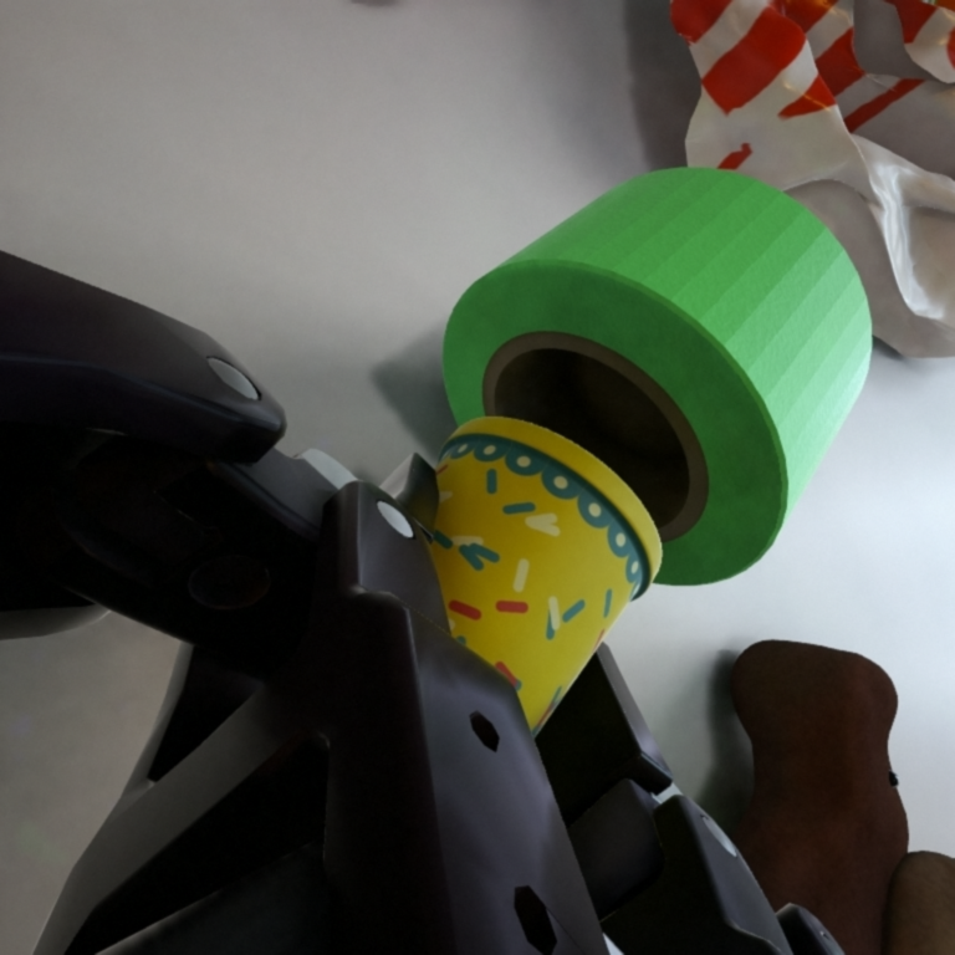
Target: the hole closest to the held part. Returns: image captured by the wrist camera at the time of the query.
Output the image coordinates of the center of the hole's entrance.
[581, 447]
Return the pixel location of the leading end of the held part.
[547, 507]
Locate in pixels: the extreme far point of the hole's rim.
[542, 491]
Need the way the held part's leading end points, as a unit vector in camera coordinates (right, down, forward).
[0.57, -0.68, 0.46]
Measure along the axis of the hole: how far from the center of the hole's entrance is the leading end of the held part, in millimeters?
18 mm
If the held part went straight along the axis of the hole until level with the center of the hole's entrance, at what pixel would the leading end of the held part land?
[597, 453]
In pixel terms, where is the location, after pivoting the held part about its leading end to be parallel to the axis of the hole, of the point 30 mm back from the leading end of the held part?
[446, 618]
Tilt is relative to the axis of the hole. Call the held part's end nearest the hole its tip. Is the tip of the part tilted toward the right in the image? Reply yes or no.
no
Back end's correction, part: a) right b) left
b
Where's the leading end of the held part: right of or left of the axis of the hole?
Right
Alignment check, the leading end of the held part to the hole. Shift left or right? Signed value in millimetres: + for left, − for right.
3
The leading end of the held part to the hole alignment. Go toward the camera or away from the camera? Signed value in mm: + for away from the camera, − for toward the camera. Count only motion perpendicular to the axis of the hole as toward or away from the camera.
2
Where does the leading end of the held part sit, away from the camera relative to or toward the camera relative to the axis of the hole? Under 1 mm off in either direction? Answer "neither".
Toward
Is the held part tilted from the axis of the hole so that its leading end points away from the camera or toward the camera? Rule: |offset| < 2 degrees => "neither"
neither
